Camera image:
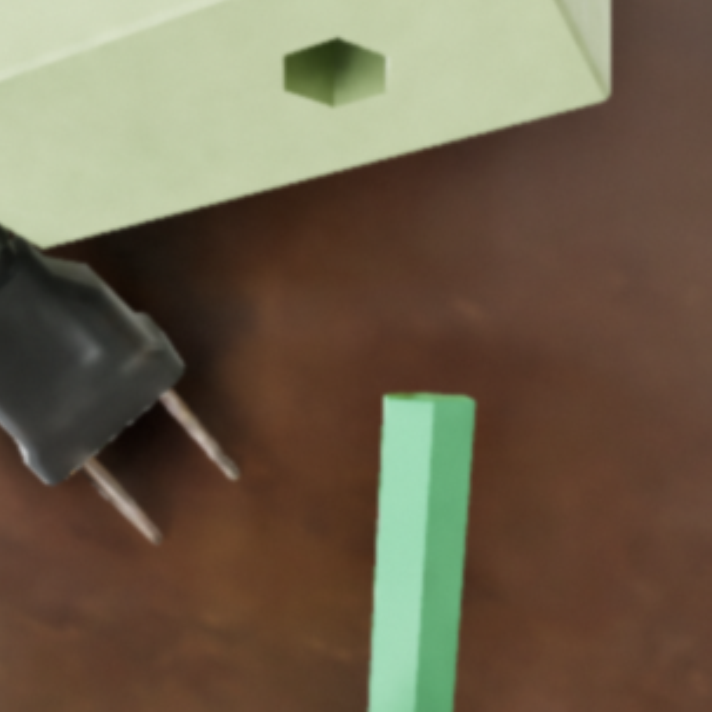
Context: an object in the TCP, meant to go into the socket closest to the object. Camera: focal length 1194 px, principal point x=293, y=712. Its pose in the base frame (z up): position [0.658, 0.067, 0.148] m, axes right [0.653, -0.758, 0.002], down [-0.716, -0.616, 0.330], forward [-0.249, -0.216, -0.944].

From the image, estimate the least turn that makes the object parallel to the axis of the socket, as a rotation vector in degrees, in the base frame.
[-14, 17, 1]
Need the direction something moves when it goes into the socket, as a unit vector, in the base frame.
[0.71, 0.60, -0.38]
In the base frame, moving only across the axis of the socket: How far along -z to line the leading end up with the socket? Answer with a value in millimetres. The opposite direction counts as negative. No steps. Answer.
-8.4
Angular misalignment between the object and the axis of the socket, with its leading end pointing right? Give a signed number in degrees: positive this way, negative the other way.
2
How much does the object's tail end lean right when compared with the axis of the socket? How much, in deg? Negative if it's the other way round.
-2
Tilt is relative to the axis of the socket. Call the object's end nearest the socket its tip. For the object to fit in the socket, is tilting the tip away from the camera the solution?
Yes
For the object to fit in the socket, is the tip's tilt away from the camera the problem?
No
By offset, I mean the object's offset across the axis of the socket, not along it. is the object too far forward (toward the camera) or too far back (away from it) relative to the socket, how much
too far back, 9.7 mm
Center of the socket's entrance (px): x=335, y=74
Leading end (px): x=429, y=396
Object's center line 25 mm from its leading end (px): x=410, y=695
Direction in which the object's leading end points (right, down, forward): [0.03, -0.94, -0.33]
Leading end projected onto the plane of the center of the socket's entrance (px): x=430, y=141
